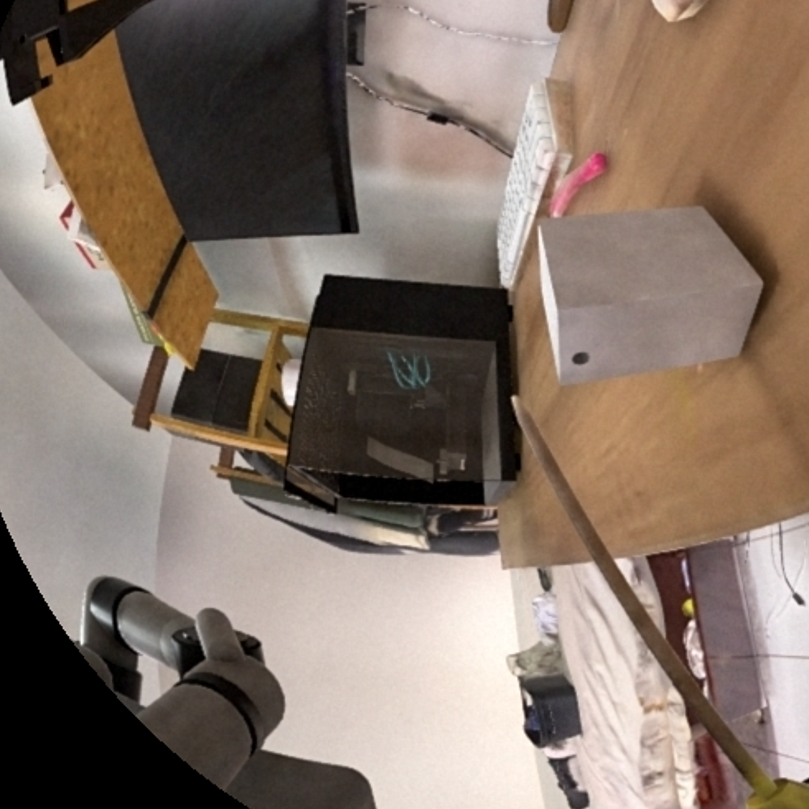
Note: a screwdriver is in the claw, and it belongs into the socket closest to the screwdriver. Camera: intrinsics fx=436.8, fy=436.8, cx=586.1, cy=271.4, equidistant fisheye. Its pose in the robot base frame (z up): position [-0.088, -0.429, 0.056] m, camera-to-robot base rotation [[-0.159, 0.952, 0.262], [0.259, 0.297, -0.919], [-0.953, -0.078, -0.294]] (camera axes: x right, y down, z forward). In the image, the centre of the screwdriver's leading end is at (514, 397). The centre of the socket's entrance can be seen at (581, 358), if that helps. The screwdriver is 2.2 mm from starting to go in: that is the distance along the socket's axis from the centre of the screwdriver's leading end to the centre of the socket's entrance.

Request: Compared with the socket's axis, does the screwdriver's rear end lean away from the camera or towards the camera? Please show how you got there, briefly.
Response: If it were straight, the screwdriver would be seen about 53° from end-on
It's seen about 55° from end-on
Its rear end leans 55 - 53 = 2° away from the camera, so its leading end points towards the camera
Answer: away
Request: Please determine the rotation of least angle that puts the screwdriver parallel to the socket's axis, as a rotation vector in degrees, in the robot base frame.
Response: [16, -5, -2]
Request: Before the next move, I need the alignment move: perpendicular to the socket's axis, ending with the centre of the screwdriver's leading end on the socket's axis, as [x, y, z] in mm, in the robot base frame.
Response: [-14.5, 5.0, -17.1]
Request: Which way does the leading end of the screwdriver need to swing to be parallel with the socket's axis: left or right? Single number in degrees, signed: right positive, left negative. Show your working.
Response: Leading end at (514, 397)
50 mm back along its center line: (596, 546)
If it were straight, that would be at (536, 562)
The difference has a component of 61.6 px right
At about 4.32 px/mm, that's 61.6 / 4.32 = 14.3 mm
Its rear end leans asin(14.3 / 50) = 17° that way, so its leading end points left
Answer: +17
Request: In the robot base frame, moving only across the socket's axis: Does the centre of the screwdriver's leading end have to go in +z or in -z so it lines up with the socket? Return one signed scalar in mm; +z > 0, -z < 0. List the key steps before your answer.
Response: Move right ≈ 20.7 mm, along [-0.27, 0.09, -0.96]
Move away from the camera ≈ -9.9 mm, along [0.91, -0.31, -0.28]
z: 20.7 × -0.96 + -9.9 × -0.28 = -17.1 mm
Answer: -17.1
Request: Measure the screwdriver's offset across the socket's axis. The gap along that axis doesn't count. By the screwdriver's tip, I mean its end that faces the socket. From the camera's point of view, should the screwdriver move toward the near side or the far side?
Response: Toward the near side.
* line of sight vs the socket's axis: 49°
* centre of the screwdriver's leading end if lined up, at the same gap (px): (582, 364)
